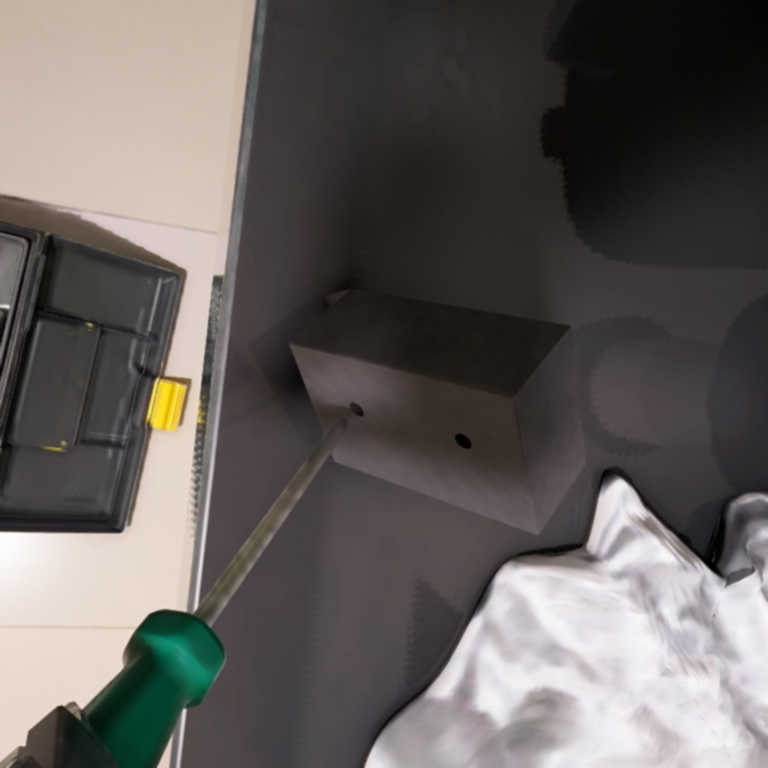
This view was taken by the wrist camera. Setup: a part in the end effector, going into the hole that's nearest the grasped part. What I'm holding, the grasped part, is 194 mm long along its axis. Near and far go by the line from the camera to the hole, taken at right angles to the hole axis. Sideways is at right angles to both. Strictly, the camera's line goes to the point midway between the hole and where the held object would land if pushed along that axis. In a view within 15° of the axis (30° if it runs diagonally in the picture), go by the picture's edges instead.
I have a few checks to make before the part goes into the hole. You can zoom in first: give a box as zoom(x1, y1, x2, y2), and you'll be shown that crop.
zoom(270, 380, 400, 510)
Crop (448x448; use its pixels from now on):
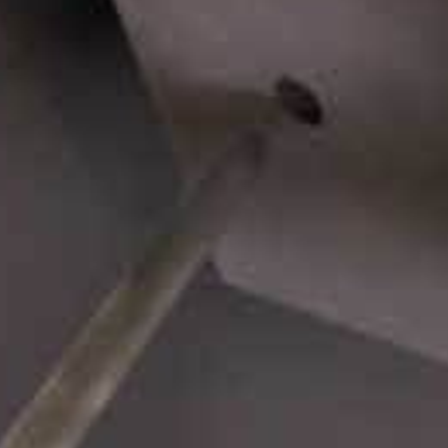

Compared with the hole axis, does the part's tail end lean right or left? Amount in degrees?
5 deg right

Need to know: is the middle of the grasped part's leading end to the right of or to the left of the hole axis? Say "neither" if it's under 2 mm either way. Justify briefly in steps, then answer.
Leading end at (252, 145), hole at (298, 101)
Gap along the axis ≈ 6.8 mm
Pushed straight in, it lands at (297, 100)
Its miss has a component of 2.0 px left
Scale that way ≈ 10.71 px/mm
Offset = 2.0 / 10.71 = 0.2 mm
So: neither

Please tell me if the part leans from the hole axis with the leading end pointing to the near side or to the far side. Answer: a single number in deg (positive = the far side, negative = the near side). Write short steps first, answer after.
If it were straight, the part would be seen about 60° from end-on
It's seen about 33° from end-on
Its tail end leans 60 - 33 = 27° to the near side, so its leading end points to the far side
So: 27

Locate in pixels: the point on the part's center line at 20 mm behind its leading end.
(178, 251)

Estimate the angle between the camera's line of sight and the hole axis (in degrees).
59

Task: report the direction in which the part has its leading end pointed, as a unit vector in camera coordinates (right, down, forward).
[0.27, -0.40, 0.88]
